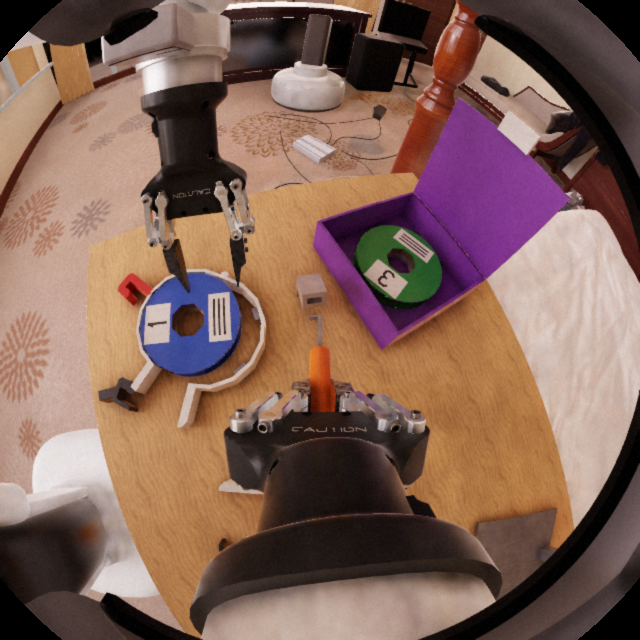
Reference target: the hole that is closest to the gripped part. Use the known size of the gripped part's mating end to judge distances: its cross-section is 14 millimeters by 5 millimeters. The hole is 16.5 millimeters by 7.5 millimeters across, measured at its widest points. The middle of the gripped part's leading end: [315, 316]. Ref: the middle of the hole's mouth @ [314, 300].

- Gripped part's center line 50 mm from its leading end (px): [314, 353]
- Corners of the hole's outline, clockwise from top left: [307, 298], [322, 296], [322, 302], [307, 304]
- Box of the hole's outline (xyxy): [307, 296, 322, 304]
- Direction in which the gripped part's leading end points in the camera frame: [0.00, -0.65, 0.76]
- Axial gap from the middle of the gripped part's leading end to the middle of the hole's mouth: 25.4 mm
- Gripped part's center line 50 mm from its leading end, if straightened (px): [326, 352]
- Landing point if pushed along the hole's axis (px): [310, 302]

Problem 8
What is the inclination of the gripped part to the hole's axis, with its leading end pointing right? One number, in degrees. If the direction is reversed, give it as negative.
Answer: 12

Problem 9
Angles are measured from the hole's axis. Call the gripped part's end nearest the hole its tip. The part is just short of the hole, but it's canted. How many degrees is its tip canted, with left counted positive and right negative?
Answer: -12°

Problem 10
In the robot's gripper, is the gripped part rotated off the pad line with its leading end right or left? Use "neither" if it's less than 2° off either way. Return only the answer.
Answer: neither

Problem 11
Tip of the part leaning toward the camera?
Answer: No

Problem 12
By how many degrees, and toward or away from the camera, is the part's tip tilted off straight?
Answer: 4 degrees, away from the camera.

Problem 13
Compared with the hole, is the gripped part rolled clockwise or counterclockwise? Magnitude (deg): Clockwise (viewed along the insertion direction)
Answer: Counterclockwise, 7°

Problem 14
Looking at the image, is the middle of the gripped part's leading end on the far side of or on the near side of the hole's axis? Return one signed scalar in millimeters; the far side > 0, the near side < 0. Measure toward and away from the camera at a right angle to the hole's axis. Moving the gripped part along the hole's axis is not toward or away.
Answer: 0.3
